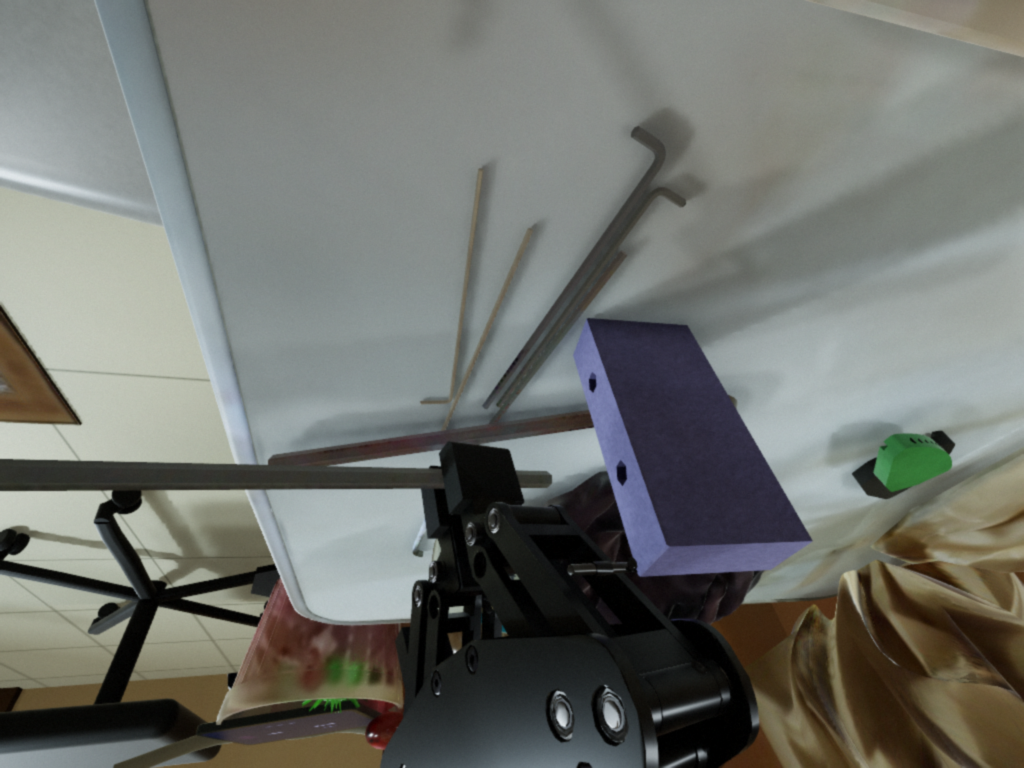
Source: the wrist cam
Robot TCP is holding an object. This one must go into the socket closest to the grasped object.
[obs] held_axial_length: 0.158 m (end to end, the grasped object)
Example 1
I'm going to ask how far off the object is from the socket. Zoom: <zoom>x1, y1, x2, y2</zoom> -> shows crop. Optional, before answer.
<zoom>510, 370, 680, 540</zoom>
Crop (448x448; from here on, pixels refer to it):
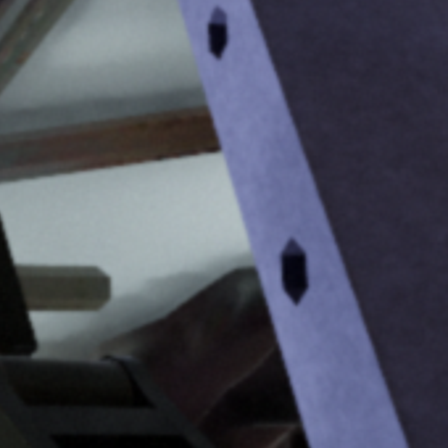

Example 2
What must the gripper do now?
Swing the object's tail end 24.4° farther from the camera, pivoting on its leading end. Shift the object 0.2 cm up in the image. Then guide it straight in.
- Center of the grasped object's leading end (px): (100, 288)
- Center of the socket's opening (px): (293, 270)
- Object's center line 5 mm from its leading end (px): (68, 288)
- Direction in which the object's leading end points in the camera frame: [0.80, 0.13, 0.58]
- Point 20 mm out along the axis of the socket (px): (140, 271)
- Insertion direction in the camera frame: [0.98, 0.04, 0.20]
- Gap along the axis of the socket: 2.5 cm
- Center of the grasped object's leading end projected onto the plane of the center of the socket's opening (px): (295, 287)
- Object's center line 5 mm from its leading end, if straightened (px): (59, 288)
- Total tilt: 24.4°
